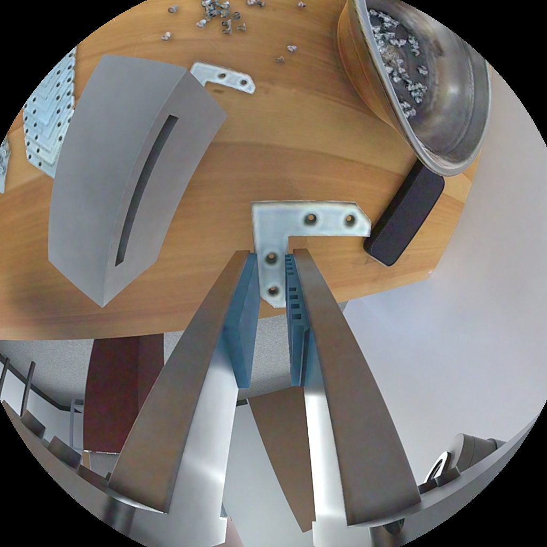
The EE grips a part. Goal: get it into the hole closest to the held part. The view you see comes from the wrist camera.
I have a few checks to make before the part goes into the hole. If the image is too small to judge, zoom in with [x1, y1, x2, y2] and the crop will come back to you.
[30, 80, 360, 410]
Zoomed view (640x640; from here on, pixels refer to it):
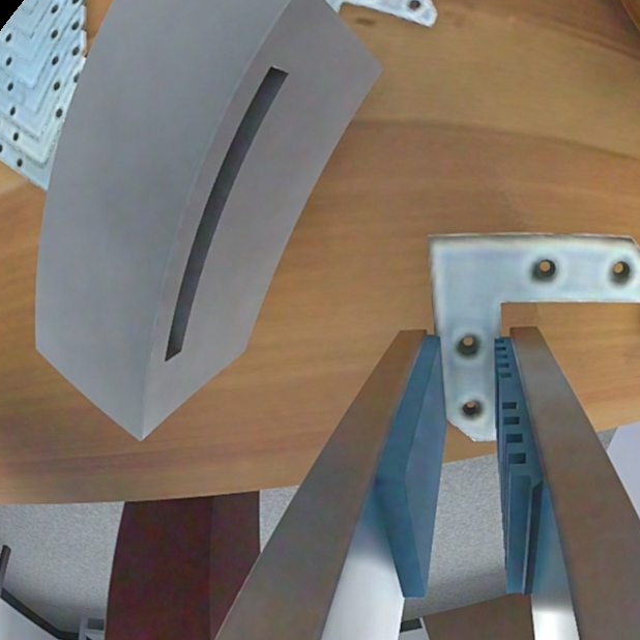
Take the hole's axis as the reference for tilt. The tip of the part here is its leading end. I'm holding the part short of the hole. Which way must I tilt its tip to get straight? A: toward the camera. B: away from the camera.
B
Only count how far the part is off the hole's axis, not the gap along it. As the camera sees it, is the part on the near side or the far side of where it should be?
the far side
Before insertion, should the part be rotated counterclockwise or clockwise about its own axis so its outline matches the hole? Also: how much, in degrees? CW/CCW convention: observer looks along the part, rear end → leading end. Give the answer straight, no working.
1 degree clockwise
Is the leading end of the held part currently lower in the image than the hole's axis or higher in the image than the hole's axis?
Higher
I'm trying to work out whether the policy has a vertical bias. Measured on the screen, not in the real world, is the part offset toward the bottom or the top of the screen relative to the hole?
Top
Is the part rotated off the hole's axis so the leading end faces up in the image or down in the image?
Up
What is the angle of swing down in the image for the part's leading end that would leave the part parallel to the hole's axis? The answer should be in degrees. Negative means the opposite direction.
+10
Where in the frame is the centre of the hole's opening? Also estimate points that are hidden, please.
[208, 226]
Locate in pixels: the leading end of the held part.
[427, 235]
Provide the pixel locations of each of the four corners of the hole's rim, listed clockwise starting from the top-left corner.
[271, 64], [289, 73], [181, 351], [164, 363]
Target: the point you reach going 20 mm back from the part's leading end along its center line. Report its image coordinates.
[505, 306]
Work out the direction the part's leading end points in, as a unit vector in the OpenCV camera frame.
[-0.73, -0.61, -0.30]
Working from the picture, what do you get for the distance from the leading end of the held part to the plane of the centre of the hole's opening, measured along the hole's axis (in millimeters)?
31.2
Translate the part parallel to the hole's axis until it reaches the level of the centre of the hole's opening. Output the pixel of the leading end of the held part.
[291, 159]
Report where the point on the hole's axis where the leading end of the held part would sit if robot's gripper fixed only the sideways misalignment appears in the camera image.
[368, 321]
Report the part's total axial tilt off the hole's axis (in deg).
11
